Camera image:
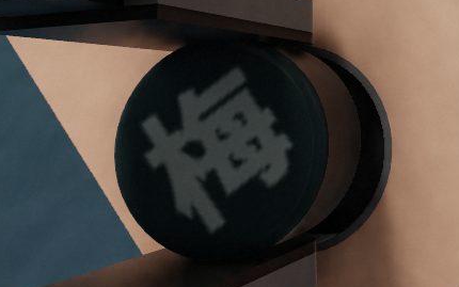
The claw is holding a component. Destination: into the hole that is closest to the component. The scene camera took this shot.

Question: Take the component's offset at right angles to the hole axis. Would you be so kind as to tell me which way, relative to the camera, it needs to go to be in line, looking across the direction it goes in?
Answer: Toward the camera
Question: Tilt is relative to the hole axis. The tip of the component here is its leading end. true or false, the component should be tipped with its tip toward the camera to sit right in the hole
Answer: true
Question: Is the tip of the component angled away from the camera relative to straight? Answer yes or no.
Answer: yes
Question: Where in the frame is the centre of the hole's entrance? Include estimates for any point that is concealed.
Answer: (294, 148)
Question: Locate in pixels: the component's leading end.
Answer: (266, 141)
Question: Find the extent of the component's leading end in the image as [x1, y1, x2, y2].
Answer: [173, 44, 361, 241]
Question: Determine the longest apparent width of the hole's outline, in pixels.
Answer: 193 px
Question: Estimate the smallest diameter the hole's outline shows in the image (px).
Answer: 175 px
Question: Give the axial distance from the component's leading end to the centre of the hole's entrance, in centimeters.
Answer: 0.54 cm
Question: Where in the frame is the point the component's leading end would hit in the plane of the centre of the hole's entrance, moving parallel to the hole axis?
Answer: (285, 138)
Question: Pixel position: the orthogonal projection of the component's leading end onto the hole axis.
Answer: (276, 152)
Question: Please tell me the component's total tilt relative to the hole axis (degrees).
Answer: 6°
